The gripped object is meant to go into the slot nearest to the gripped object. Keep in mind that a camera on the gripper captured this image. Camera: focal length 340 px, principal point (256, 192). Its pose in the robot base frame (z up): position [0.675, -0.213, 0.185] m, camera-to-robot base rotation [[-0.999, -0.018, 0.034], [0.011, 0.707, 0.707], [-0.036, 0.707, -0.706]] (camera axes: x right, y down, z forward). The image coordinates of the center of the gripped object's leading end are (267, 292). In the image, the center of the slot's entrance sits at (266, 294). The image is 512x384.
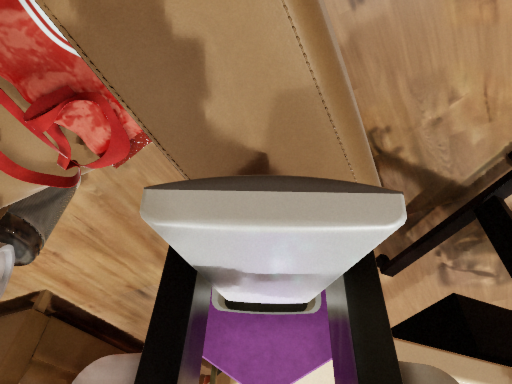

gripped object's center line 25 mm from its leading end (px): (267, 282)
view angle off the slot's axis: 3 degrees
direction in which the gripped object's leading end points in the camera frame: [0.03, 0.39, 0.92]
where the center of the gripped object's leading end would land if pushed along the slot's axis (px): (267, 293)

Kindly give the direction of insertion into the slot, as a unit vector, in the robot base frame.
[0.00, 0.91, -0.42]

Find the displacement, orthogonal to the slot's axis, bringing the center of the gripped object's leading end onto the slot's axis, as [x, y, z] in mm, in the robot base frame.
[0.5, 0.2, 0.3]

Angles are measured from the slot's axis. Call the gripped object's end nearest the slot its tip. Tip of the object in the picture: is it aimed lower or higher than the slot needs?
lower

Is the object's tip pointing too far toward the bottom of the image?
Yes

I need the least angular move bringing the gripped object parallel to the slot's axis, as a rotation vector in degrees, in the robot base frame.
[-3, 0, 0]
